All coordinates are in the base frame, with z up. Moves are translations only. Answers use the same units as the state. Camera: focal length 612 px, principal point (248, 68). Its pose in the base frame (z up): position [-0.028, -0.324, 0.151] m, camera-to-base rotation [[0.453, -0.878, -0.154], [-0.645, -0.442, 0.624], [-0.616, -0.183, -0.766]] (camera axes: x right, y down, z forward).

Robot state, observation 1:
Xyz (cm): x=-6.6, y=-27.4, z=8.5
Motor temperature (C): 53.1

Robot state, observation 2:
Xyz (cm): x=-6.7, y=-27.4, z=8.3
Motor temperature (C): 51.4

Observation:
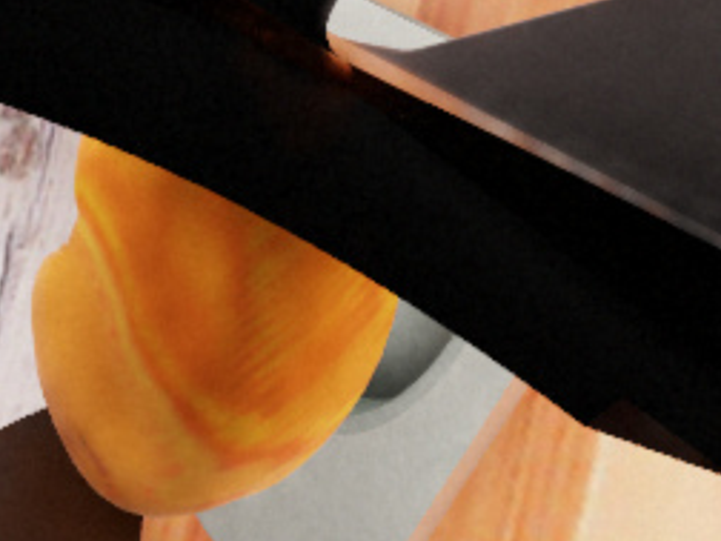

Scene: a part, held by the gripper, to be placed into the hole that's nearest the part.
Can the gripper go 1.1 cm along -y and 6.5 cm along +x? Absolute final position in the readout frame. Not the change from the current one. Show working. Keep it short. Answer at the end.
Now at x=-6.7, y=-27.4, z=8.3
Move by x=6.5, y=-1.1, z=0.0
x: -6.7 + 6.5 = -0.2
y: -27.4 - 1.1 = -28.5
z: 8.3 + 0.0 = 8.3
So: x=-0.2, y=-28.5, z=8.3
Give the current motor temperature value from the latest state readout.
51.4 C
